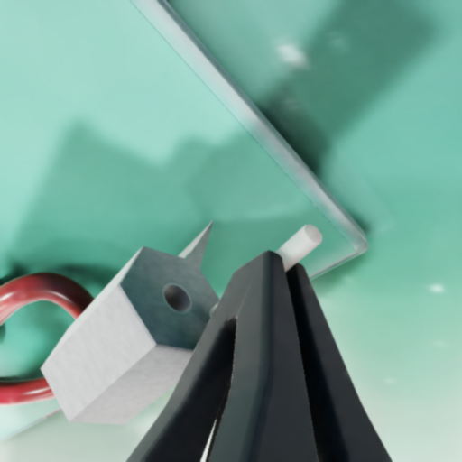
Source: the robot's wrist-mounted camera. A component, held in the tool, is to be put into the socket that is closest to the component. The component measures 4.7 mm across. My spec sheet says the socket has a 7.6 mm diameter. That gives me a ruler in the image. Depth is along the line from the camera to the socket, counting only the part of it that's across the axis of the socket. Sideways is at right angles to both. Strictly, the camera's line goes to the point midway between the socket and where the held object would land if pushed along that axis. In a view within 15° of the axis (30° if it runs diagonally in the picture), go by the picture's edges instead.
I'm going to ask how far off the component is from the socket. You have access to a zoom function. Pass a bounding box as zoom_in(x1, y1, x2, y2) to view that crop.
zoom_in(150, 250, 290, 390)
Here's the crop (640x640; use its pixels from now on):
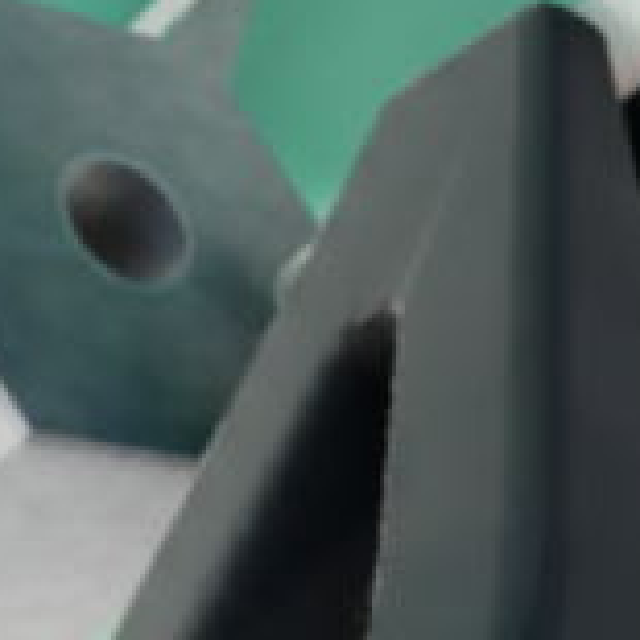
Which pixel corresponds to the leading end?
(307, 305)
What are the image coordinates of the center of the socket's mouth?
(126, 220)
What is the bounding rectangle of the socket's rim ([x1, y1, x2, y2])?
[66, 161, 185, 282]
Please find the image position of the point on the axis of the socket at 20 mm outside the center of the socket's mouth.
(354, 7)
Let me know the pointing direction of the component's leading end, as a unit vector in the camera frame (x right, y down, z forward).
[-0.53, 0.55, 0.64]
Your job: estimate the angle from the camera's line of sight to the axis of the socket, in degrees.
49
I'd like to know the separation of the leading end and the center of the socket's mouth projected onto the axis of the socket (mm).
2.4
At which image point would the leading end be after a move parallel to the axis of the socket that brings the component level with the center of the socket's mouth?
(281, 327)
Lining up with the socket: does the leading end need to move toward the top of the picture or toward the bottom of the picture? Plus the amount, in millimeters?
9.9 mm up
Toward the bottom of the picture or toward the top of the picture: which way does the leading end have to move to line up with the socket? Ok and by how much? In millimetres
9.9 mm up
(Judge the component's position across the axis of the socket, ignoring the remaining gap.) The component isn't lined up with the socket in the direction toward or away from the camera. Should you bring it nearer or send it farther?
Nearer
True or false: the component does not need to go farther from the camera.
True
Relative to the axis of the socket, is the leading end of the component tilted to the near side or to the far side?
far side
